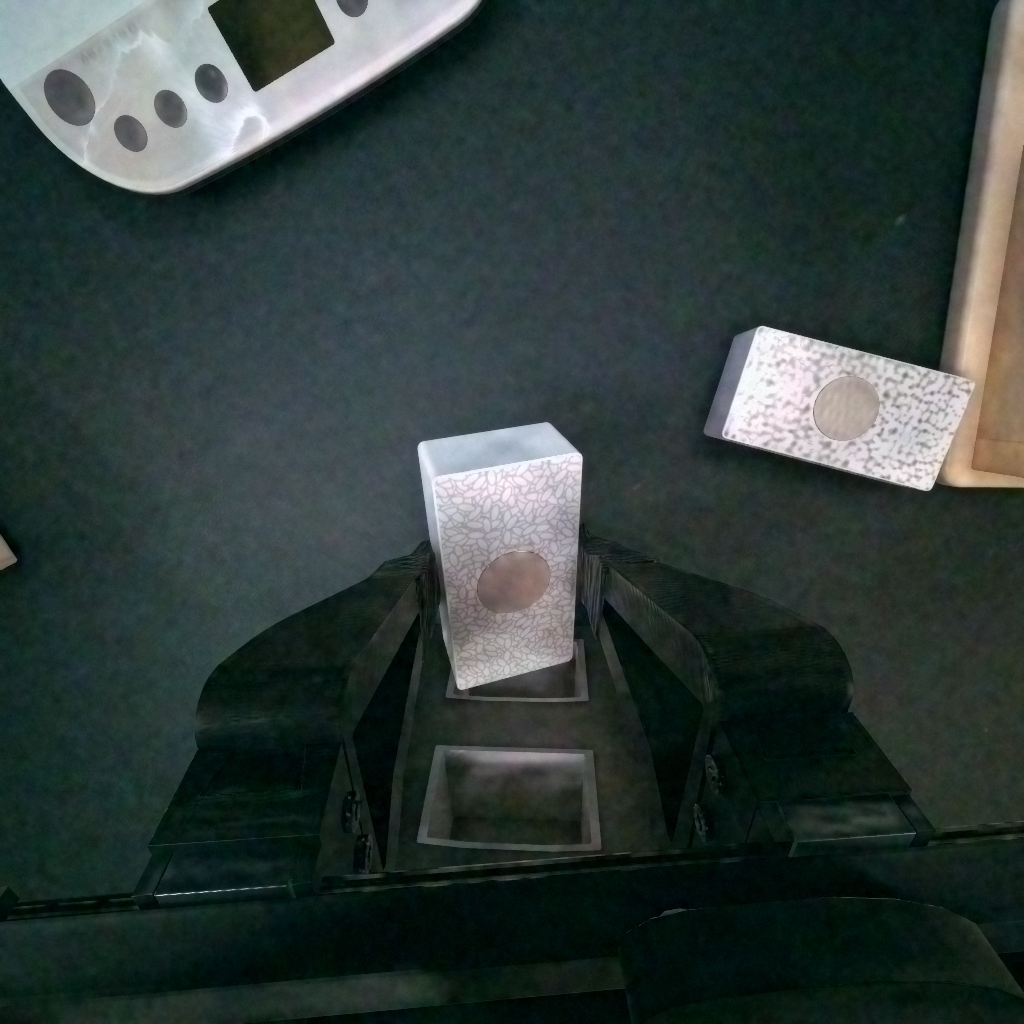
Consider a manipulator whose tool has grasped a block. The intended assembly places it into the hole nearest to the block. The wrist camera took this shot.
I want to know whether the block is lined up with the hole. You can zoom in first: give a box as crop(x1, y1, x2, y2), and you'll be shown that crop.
crop(270, 350, 690, 770)
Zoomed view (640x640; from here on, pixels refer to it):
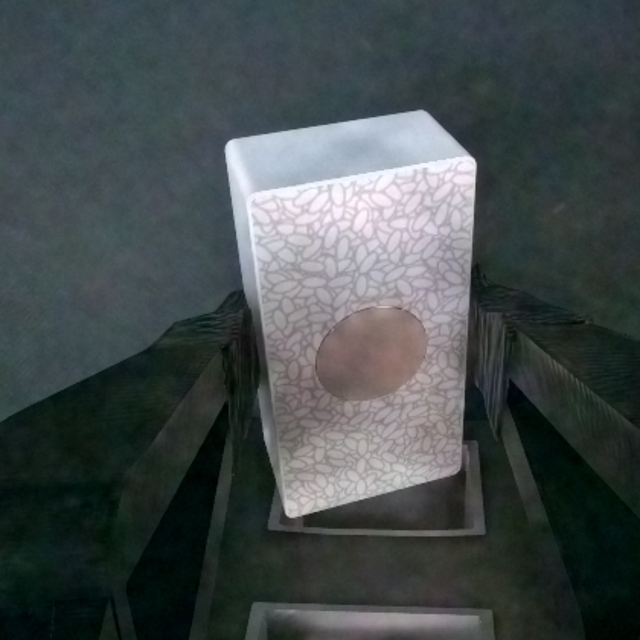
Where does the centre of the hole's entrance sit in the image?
[378, 483]
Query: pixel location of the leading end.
[360, 459]
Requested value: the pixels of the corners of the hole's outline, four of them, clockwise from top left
[294, 441], [467, 444], [474, 532], [278, 527]
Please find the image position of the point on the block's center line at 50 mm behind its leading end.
[350, 254]
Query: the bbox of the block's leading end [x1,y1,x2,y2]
[265, 405, 461, 521]
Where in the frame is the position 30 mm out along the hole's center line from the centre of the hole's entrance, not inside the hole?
[374, 370]
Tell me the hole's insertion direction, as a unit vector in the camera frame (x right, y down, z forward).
[0.03, 0.86, 0.51]
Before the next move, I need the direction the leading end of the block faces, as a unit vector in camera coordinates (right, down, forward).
[0.03, 0.85, 0.53]
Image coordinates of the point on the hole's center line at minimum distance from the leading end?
[377, 468]
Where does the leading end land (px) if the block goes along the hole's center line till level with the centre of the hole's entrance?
[361, 474]
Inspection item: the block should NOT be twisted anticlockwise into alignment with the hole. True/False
True
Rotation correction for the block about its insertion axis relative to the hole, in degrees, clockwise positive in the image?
+21
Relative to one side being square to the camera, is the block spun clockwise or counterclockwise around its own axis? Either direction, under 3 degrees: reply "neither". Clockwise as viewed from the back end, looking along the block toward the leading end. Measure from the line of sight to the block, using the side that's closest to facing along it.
Counterclockwise
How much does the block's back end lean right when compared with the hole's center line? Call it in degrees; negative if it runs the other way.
0
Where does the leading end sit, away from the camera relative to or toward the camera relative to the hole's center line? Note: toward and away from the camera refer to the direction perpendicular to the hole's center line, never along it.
Away
